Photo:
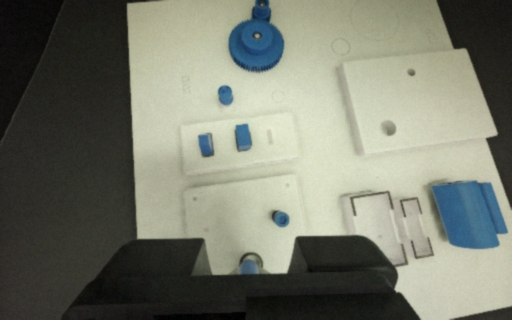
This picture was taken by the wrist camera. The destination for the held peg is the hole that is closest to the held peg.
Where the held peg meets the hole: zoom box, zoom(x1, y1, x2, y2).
zoom(210, 220, 310, 320)
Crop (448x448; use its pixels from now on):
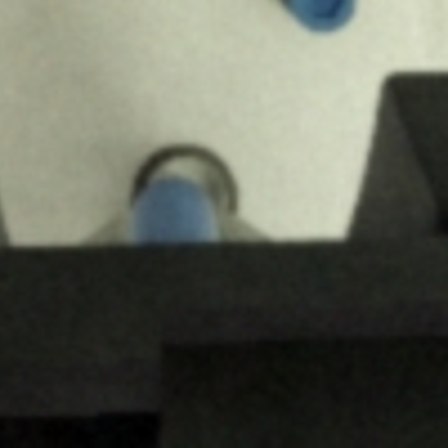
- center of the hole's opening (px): [185, 201]
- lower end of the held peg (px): [172, 220]
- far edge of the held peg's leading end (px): [175, 266]
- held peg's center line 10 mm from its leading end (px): [172, 240]
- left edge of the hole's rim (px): [142, 205]
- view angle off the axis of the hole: 18 degrees
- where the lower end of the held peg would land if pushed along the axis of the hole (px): [172, 200]
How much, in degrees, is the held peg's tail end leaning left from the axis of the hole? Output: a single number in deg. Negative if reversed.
1
